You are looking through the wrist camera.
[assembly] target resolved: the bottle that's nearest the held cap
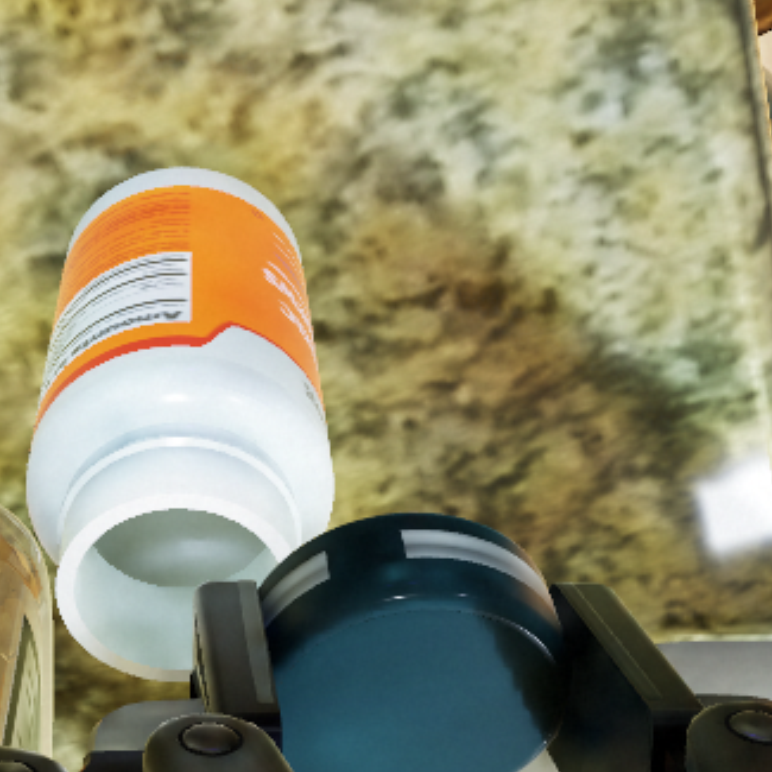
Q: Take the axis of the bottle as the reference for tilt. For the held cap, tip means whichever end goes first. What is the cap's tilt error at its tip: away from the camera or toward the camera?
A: The tip is off by 3.7° toward the camera.

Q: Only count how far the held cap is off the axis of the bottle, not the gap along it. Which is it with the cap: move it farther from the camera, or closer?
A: Move it farther from the camera, 13 mm.

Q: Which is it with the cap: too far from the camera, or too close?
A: Too close to the camera, 13 mm.

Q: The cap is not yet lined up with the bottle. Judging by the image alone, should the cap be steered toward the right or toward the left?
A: Toward the left

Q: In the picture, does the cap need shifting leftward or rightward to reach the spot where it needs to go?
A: It needs shifting leftward.

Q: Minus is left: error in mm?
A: 29 mm
